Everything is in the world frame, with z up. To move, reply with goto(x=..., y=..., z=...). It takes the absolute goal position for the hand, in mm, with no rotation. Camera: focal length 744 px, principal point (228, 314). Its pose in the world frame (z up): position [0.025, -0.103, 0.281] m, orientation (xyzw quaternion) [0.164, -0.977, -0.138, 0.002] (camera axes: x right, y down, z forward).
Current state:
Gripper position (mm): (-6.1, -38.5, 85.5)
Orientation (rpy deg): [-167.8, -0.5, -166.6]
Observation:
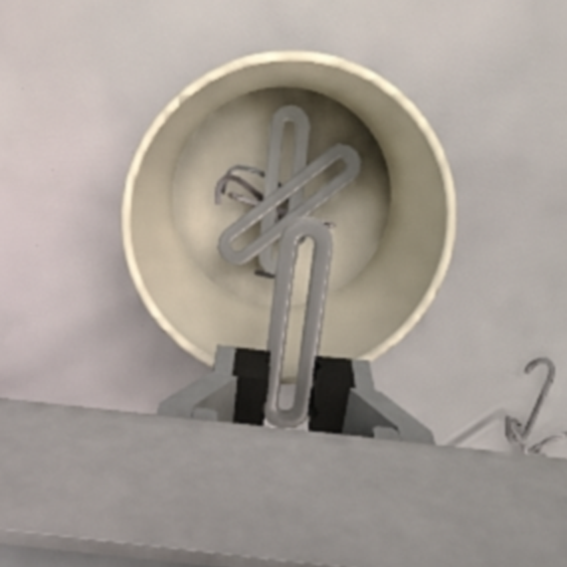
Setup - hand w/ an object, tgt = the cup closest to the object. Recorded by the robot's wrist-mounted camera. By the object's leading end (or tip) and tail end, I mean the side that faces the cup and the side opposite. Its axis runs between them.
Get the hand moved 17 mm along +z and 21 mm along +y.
goto(x=-6.1, y=-17.5, z=102.5)

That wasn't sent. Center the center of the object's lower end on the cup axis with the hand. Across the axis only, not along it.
goto(x=3.8, y=-60.5, z=85.5)
